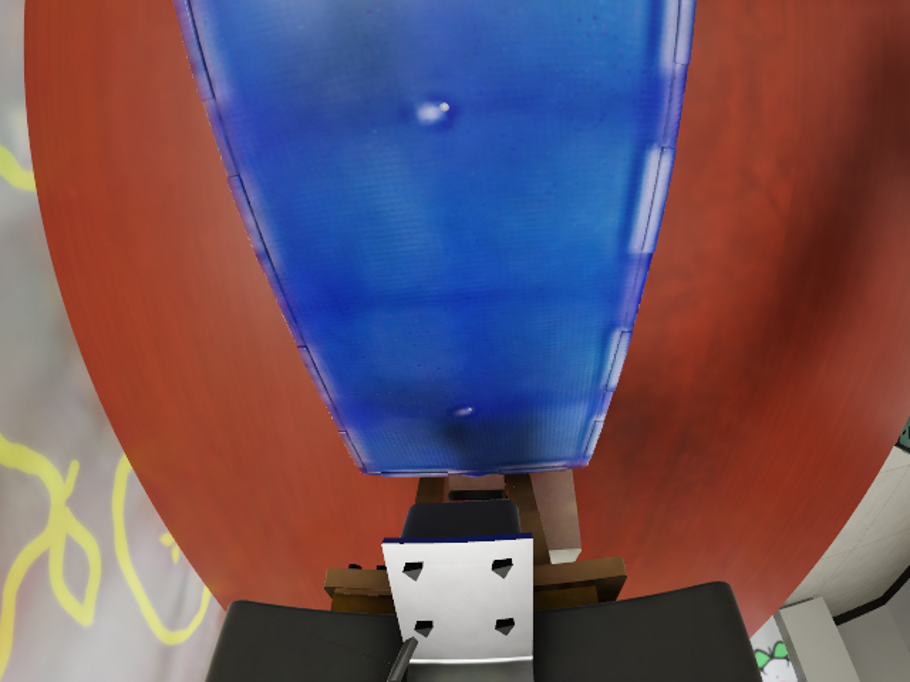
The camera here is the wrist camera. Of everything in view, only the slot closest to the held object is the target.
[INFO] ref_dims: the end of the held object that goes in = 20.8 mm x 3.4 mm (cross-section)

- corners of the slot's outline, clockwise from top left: (452, 491), (504, 489), (504, 498), (452, 500)
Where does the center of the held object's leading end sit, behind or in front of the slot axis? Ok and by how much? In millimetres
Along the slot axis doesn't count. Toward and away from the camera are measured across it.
1.7 mm behind
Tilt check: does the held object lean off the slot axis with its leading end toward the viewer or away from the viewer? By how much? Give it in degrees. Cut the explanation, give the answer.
1° away
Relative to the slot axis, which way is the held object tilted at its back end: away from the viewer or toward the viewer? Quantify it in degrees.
1° toward
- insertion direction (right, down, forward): [0.08, 0.70, 0.71]
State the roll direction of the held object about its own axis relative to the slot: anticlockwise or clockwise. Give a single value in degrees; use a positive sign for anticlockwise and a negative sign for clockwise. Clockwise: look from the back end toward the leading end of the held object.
1
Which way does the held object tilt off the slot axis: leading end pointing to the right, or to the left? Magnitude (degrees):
0°
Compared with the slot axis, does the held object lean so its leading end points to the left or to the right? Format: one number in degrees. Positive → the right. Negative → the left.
0
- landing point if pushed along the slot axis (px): (477, 491)
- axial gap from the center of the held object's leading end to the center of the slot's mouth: 16.0 mm
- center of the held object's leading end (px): (476, 473)
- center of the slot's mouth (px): (478, 495)
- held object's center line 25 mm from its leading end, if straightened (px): (473, 440)
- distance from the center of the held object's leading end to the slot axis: 1.7 mm
